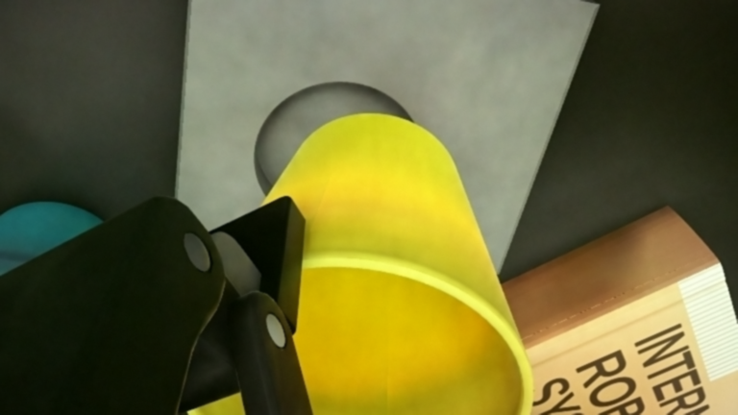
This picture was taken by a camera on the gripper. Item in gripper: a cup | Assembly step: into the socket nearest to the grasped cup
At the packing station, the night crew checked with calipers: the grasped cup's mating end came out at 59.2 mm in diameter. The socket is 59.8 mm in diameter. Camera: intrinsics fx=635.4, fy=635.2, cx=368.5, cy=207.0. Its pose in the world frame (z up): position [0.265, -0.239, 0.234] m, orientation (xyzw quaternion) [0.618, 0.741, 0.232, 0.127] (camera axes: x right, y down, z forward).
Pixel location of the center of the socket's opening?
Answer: [339, 161]
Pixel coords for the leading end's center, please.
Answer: [374, 186]
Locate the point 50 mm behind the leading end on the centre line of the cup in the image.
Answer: [361, 286]
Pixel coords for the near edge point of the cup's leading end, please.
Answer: [361, 110]
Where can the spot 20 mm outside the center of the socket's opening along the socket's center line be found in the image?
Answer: [342, 188]
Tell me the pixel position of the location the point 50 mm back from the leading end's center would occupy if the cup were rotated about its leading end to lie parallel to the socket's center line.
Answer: [394, 276]
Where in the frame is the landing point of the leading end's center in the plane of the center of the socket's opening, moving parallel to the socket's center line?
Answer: [368, 161]
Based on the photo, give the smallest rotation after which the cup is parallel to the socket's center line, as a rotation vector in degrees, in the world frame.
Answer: [-9, -6, 0]
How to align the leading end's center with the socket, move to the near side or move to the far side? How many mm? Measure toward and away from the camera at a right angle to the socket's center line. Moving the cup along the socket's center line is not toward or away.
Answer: near side, 1.9 mm
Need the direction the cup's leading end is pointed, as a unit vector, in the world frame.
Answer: [-0.11, 0.15, -0.98]
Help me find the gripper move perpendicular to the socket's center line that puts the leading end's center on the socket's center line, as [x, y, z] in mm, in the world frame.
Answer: [1.8, -10.3, 0.0]
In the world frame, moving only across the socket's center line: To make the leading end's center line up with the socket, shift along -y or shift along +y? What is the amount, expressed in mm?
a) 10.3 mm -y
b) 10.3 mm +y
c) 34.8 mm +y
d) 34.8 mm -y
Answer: a
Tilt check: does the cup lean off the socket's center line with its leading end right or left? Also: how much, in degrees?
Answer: right, 10°
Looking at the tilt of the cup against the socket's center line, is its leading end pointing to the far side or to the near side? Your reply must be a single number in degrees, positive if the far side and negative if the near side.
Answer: -3
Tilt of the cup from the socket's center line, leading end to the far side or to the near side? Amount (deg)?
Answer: near side, 3°
